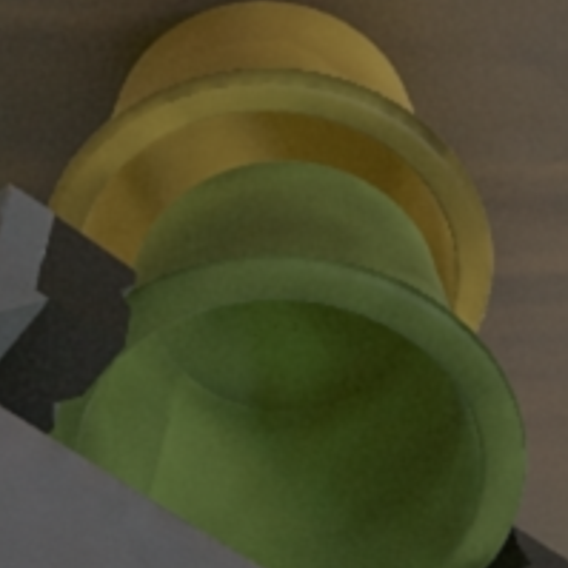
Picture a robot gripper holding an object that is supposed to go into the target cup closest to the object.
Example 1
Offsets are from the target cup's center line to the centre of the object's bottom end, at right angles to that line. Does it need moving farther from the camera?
Yes.
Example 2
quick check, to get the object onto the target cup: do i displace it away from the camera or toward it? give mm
away from the camera, 0.8 mm
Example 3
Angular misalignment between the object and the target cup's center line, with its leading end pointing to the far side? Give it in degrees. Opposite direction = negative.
3.4
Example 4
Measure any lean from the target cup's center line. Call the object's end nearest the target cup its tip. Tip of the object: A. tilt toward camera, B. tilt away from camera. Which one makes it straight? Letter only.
A
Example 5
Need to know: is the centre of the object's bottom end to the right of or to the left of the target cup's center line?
right
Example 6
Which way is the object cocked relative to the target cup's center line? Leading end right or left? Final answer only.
right
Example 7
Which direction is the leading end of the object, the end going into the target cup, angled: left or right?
right
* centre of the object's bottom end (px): [284, 294]
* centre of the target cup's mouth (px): [266, 285]
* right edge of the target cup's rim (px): [457, 280]
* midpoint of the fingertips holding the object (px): [281, 433]
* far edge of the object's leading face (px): [287, 419]
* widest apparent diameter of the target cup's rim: 383 px
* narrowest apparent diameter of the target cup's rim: 320 px
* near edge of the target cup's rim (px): [261, 112]
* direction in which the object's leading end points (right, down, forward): [-0.01, -0.54, 0.84]
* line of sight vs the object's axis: 29.9°
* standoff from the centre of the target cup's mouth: 3.3 mm
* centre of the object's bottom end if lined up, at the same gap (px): [266, 300]
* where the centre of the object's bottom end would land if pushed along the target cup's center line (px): [284, 279]
